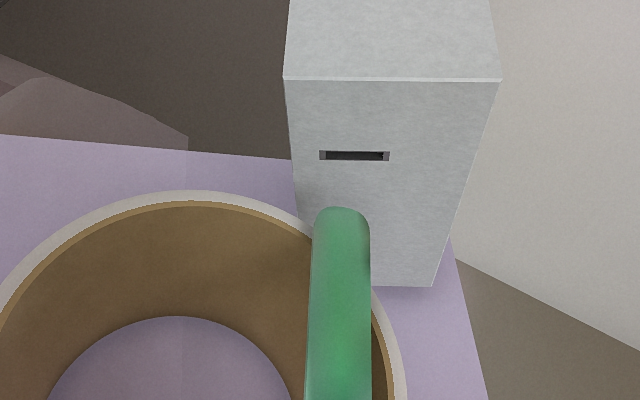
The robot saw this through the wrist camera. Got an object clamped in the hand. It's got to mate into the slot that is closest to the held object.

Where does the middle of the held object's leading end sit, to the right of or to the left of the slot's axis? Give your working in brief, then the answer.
Leading end at (341, 209), slot at (354, 155)
Gap along the axis ≈ 15.9 mm
Pushed straight in, it lands at (342, 154)
Its miss has a component of 11.4 px left
Scale that way ≈ 4.04 px/mm
Offset = 11.4 / 4.04 = 2.8 mm
So: Left
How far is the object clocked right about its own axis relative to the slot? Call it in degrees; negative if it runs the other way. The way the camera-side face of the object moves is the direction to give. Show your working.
Across its leading end, its midline runs from (321, 206) to (361, 212)
Matched to the slot, that would run from (321, 208) to (362, 209)
So it's rolled about 14° right
So: +14
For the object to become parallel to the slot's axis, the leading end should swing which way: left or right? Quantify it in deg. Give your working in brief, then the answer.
Leading end at (341, 209)
30 mm back along its center line: (339, 333)
If it were straight, that would be at (339, 333)
The difference has a component of 0.5 px left
At about 4.89 px/mm, that's 0.5 / 4.89 = 0.1 mm
Its tail end leans asin(0.1 / 30) = 0° that way
So: 0°
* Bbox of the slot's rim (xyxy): [325, 151, 383, 160]
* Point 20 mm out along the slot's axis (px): (353, 225)
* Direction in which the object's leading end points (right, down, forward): [0.04, -0.84, 0.54]
